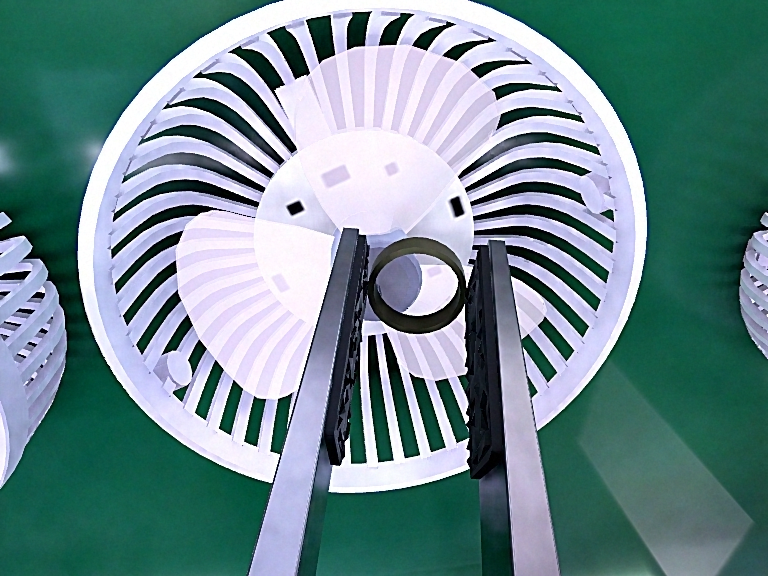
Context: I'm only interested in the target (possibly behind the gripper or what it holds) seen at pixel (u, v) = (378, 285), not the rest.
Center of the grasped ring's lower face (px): (416, 281)
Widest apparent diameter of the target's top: 89 px
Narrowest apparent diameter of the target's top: 77 px
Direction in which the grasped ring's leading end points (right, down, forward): [0.08, -0.48, 0.87]
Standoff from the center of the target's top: 10.2 mm
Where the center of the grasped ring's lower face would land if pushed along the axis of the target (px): (410, 266)
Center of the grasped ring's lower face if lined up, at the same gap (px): (381, 301)
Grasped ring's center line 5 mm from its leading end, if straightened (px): (420, 289)

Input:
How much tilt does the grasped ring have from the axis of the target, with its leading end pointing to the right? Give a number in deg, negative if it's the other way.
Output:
10.8

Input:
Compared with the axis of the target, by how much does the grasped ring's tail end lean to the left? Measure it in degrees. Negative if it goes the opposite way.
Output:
10.8

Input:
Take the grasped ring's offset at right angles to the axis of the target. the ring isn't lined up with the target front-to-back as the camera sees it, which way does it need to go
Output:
back, away from the camera

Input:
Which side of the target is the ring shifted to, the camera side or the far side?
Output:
The camera side, 3.3 mm.

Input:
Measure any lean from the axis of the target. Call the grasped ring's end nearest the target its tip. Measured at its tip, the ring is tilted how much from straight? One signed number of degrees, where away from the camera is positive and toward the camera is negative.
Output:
+3.6°

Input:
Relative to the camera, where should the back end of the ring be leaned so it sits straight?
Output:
Away from the camera

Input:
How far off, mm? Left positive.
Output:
-12.1 mm
